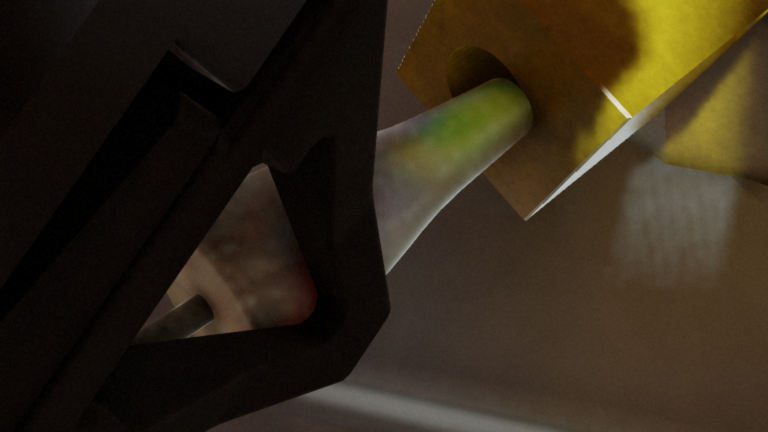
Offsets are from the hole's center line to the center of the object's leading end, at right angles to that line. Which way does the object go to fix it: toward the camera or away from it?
Away from the camera, 4.7 mm.
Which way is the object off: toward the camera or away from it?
Toward the camera, 4.7 mm.
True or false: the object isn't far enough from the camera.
True
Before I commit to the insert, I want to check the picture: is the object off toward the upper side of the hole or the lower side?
It's off toward the lower side in the picture.
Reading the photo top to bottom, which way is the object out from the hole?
Toward the bottom
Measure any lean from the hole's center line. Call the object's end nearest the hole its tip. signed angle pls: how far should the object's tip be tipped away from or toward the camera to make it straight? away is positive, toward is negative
-2°
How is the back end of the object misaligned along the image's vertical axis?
Tilted up
